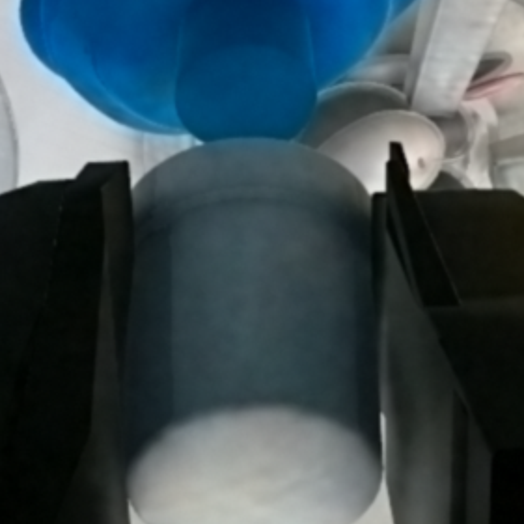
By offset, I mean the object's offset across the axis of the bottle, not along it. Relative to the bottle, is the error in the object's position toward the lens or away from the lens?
Away from the lens
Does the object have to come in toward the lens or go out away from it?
in
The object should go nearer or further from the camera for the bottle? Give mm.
Nearer, 2.7 mm.
